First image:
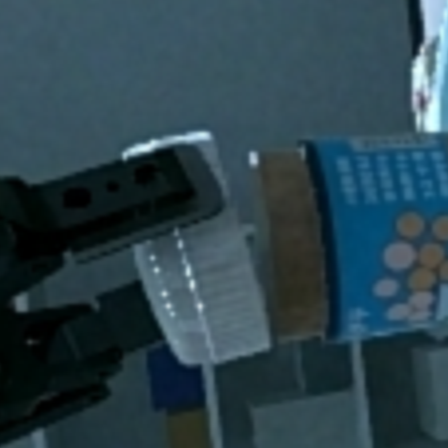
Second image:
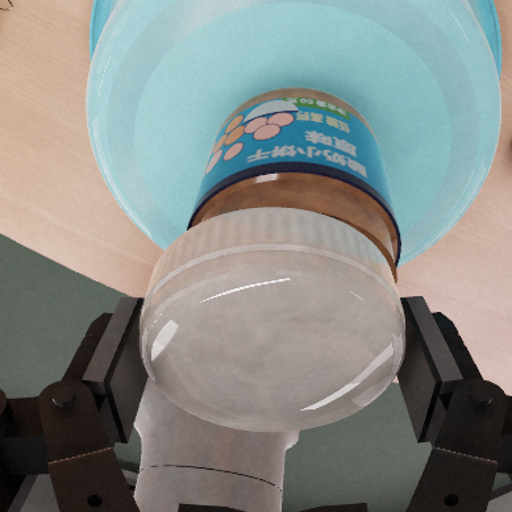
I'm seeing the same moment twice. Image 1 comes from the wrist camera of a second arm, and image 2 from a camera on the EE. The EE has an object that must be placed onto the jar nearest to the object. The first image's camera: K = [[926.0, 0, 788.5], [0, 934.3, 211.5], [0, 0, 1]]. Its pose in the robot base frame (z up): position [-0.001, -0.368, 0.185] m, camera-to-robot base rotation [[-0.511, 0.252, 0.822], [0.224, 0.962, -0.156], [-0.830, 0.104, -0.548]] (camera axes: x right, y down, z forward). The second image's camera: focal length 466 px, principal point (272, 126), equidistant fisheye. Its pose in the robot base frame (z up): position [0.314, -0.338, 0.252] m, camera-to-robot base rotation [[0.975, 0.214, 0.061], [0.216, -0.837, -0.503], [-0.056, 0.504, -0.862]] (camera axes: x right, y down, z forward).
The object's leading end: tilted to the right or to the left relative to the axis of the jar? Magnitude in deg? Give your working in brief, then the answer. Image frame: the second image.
Leading end at (272, 306)
20 mm back along its center line: (272, 361)
If it were straight, that would be at (267, 366)
The difference has a component of 4.4 px to the right
At about 3.94 px/mm, that's 4.4 / 3.94 = 1.1 mm
Its tail end leans asin(1.1 / 20) = 3° that way, so its leading end points to the left
So: 3 deg left

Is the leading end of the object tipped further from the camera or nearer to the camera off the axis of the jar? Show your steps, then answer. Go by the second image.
If it were straight, the object would be seen about 53° from end-on
It's seen about 46° from end-on
Its tail end leans 53 - 46 = 7° nearer to the camera, so its leading end points further from the camera
So: Further

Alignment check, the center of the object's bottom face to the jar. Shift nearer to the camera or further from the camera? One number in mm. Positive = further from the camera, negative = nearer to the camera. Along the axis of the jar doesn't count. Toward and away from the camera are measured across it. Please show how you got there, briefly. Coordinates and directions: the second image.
The second image: leading end at (272, 306), jar at (291, 289)
The first image: leading end at (240, 240), jar at (263, 247)
Let g be the gap along the axis, d the offset away from the second image's camera, and s the offset to the right in the second image
s ≈ -5.3 mm
In the second image it looks 5.4 mm out along the axis: 0.77 g + 0.64 d + 0.02 s = 5.4
In the first image it looks -2.8 mm across the axis (down is positive): -0.92 d + 0.4 s = -2.8
Solving: g = 6.5 mm, d = 0.7 mm
So: -0.7

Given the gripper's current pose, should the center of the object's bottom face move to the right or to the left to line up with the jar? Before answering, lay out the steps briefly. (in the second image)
Leading end at (272, 306), jar at (291, 289)
Gap along the axis ≈ 6.5 mm
Pushed straight on, it lands at (273, 289)
Its miss has a component of 18.0 px to the left
Scale that way ≈ 3.41 px/mm
Offset = 18.0 / 3.41 = 5.3 mm
So: Right
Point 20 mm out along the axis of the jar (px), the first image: (191, 255)
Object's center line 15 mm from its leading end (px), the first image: (185, 253)
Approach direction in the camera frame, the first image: [0.83, -0.10, 0.55]
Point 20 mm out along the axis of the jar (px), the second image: (289, 345)
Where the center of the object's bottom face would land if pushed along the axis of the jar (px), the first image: (263, 238)

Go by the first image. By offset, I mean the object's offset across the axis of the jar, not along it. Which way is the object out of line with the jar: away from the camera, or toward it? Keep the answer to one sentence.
It is out of line toward the camera.

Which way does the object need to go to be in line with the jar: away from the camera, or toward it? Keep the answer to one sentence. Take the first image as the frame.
It needs to go away from the camera.
